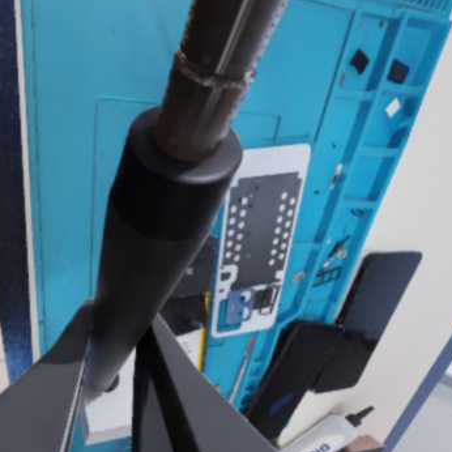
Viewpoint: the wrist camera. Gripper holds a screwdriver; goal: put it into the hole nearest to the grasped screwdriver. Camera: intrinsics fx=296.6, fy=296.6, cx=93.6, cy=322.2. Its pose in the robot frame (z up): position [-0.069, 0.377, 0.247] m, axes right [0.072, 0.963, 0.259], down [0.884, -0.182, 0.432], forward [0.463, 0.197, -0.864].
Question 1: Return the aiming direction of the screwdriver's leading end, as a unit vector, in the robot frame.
[0.76, 0.05, -0.65]
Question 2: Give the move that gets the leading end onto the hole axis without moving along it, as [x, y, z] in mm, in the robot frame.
[0.0, 4.5, 0.0]
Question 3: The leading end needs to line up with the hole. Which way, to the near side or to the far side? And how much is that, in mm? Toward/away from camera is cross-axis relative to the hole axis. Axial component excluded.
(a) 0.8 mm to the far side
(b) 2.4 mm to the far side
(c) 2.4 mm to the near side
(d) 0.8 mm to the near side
b
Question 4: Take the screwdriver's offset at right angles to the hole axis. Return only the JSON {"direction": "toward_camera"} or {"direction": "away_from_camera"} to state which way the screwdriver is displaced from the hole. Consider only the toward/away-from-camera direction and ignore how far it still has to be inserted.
{"direction": "toward_camera"}
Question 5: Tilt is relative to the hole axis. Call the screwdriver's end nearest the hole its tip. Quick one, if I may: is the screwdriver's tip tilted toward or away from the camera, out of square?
Away
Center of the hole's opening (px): (105, 378)
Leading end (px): (98, 378)
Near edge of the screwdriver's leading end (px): (93, 391)
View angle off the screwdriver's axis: 13 degrees
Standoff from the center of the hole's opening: 2.8 mm
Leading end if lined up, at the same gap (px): (105, 376)
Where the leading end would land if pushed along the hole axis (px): (97, 379)
